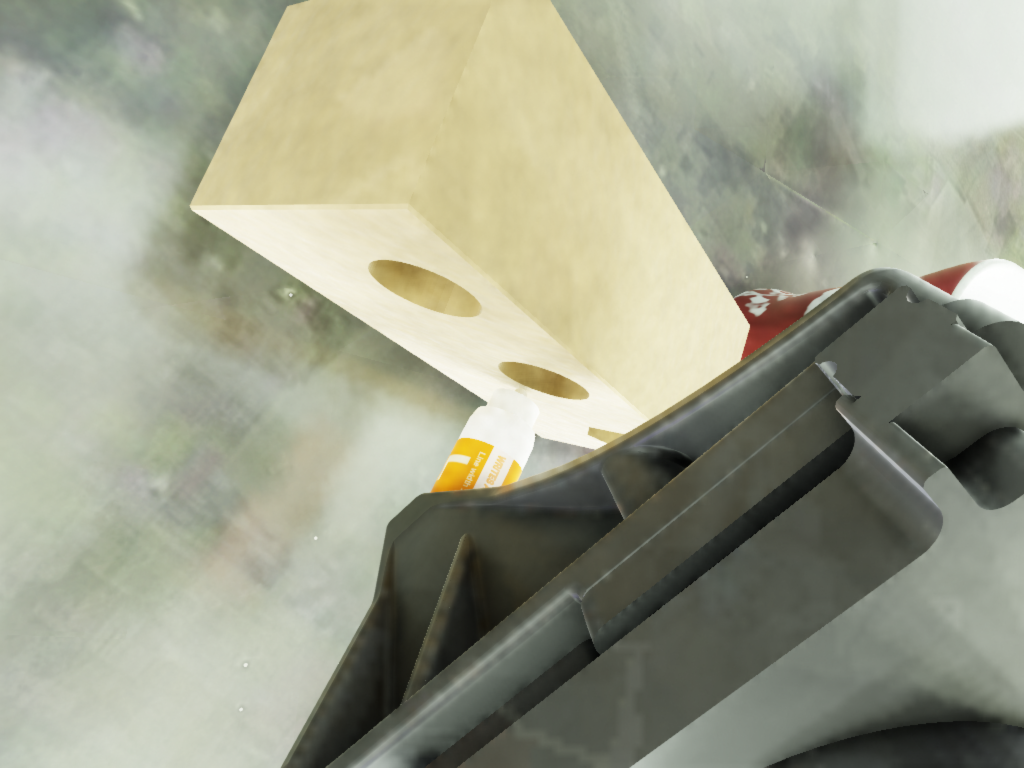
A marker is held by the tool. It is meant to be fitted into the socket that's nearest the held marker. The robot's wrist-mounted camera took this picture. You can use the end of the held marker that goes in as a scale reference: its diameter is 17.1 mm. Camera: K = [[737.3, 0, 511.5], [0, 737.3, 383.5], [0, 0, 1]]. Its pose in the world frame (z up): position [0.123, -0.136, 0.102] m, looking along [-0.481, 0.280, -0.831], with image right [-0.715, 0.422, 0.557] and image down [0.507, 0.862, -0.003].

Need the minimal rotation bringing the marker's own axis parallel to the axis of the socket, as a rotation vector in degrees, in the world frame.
[-4, 5, 12]

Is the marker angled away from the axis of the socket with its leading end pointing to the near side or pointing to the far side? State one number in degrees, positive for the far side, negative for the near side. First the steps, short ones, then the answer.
If it were straight, the marker would be seen about 77° from end-on
It's seen about 65° from end-on
Its back end leans 77 - 65 = 12° to the near side, so its leading end points to the far side
Answer: 12

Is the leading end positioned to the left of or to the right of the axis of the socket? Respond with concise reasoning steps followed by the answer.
Leading end at (522, 389), socket at (543, 381)
Gap along the axis ≈ 1.3 mm
Pushed straight in, it lands at (524, 384)
Its miss has a component of 16.6 px left
Scale that way ≈ 4.11 px/mm
Offset = 16.6 / 4.11 = 4.0 mm
Answer: left

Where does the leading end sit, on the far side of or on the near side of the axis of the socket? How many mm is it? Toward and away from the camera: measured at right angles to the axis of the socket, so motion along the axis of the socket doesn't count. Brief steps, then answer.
Leading end at (522, 389), socket at (543, 381)
Gap along the axis ≈ 1.3 mm
Pushed straight in, it lands at (524, 384)
Its miss has a component of 9.5 px to the far side
Scale that way ≈ 0.95 px/mm
Offset = 9.5 / 0.95 = 10.0 mm
Answer: 10.0 mm to the far side

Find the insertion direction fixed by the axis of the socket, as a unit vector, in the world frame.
[-0.81, -0.59, 0.00]

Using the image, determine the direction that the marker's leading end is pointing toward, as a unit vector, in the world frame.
[-0.91, -0.41, -0.12]
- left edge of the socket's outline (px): (497, 365)
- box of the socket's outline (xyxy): [498, 361, 589, 399]
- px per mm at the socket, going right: 4.2
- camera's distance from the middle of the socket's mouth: 17.5 cm
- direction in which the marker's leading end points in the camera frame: [0.41, -0.81, 0.42]
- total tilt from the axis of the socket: 14 degrees
